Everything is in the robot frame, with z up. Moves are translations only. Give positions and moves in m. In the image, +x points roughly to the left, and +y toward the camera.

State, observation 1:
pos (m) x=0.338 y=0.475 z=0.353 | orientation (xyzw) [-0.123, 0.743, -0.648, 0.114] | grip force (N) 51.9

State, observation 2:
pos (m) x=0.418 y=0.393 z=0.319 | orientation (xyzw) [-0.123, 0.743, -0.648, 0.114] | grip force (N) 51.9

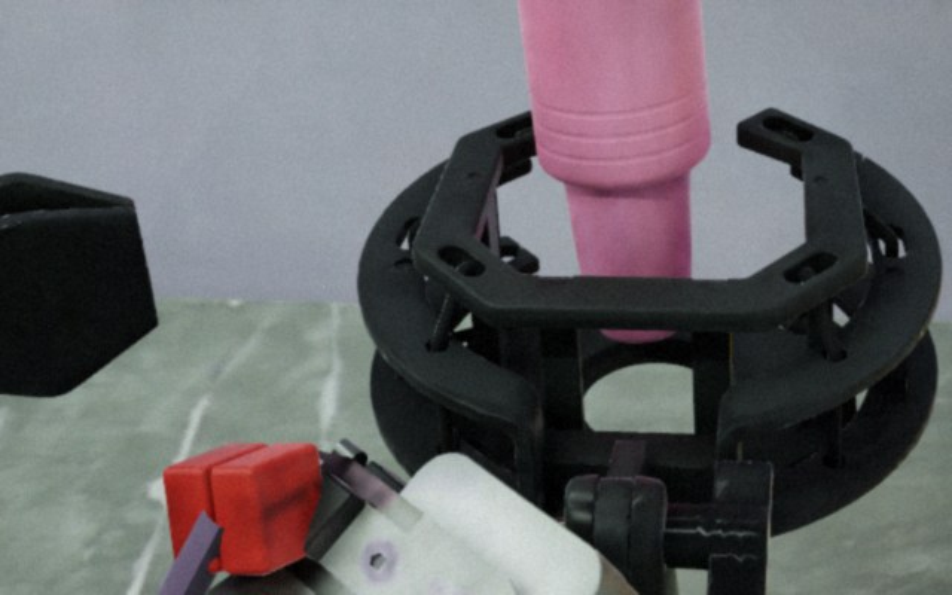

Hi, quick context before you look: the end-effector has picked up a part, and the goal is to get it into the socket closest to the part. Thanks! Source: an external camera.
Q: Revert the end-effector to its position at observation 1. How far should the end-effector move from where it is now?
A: x=-0.080 y=0.082 z=0.034
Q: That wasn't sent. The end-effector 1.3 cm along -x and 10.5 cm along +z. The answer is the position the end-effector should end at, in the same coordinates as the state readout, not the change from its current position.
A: x=0.405 y=0.393 z=0.424
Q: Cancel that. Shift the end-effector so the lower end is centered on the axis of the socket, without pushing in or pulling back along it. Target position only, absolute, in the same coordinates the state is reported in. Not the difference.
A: x=0.417 y=0.398 z=0.319
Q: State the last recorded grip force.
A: 51.9 N
